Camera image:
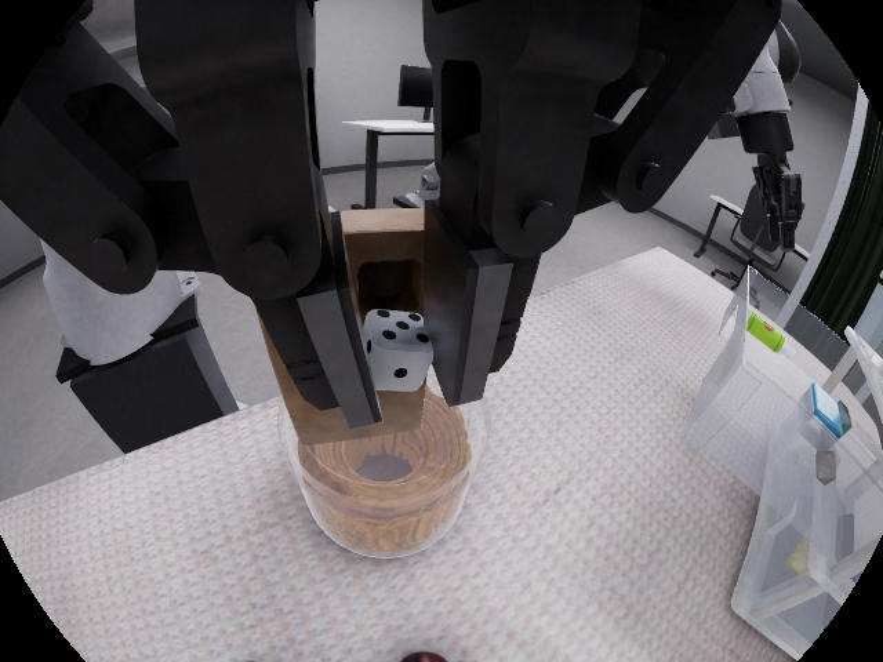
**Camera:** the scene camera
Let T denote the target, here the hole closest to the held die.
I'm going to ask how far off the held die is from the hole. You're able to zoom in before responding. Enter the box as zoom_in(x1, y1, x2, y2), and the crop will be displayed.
zoom_in(280, 240, 490, 450)
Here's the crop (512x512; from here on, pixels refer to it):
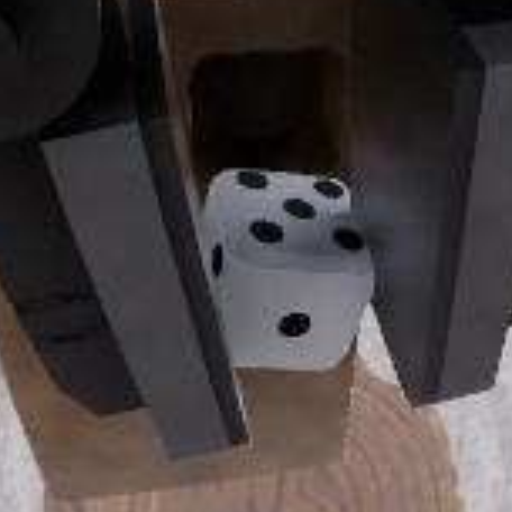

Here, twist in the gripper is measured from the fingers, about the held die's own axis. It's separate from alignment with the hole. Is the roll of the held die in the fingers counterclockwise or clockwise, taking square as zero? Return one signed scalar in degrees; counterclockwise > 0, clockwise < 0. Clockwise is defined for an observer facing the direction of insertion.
-21

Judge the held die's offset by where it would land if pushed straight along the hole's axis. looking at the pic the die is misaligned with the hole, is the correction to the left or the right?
to the right

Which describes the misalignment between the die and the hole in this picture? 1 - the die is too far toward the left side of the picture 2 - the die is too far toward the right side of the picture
1

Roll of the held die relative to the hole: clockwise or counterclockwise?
clockwise

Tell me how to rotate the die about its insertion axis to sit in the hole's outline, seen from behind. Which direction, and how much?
Counterclockwise, 14 degrees

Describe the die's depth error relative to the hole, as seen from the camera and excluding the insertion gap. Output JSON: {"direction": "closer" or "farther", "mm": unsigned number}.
{"direction": "farther", "mm": 9.2}

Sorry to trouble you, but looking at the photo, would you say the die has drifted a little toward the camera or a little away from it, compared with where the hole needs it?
away
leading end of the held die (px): [265, 222]
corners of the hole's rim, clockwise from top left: [188, 56], [350, 46], [338, 176], [193, 190]
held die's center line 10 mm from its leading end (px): [283, 286]
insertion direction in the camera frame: [-0.29, -0.62, 0.72]
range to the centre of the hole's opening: 8.4 cm
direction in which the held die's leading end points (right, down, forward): [-0.29, -0.62, 0.73]
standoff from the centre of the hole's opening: 4.5 mm
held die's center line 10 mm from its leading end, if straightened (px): [283, 287]
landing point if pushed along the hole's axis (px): [257, 196]
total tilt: 1 deg
